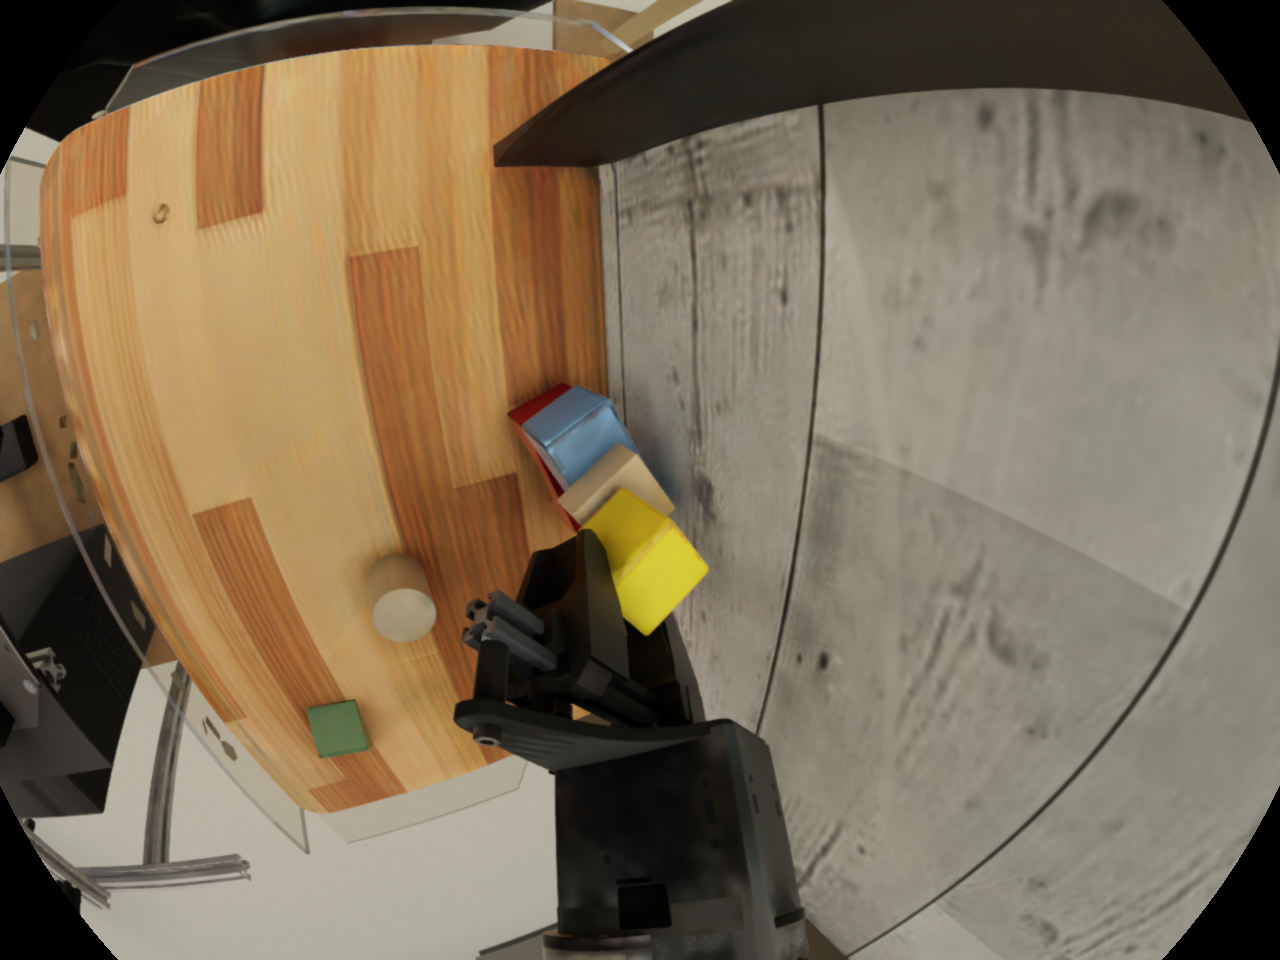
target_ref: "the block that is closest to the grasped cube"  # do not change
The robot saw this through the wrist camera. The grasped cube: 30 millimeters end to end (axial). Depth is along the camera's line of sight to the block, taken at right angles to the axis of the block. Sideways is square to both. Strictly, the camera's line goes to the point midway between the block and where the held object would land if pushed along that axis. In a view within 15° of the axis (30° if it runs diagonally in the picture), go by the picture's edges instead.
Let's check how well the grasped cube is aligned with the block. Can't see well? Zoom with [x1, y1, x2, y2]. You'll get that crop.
[470, 420, 710, 660]
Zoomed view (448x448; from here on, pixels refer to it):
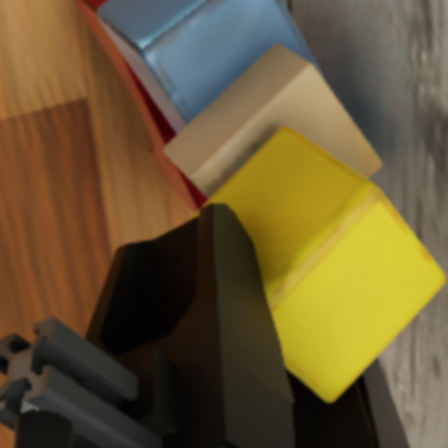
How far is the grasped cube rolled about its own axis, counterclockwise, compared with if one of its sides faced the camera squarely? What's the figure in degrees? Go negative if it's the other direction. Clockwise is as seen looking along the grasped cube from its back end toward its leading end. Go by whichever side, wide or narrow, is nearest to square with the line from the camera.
-4
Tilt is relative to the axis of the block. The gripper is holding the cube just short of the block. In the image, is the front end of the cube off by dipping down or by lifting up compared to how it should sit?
down
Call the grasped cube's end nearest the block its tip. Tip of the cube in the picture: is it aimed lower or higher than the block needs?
lower
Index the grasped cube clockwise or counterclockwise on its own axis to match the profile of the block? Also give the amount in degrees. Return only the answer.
clockwise, 1°
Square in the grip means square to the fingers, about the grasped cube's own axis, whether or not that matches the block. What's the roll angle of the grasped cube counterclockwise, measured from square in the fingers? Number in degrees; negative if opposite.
-1
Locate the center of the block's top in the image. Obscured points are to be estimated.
(294, 172)
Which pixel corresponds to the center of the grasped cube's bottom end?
(264, 225)
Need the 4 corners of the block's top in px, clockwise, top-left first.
(189, 179), (313, 61), (386, 165), (277, 271)
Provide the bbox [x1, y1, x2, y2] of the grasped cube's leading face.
[160, 119, 357, 321]
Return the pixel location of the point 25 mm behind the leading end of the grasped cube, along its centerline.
(340, 291)
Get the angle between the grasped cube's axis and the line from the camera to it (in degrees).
40°
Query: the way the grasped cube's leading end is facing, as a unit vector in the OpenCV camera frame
[-0.53, -0.33, 0.78]
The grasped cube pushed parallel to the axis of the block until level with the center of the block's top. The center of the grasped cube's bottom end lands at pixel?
(258, 219)
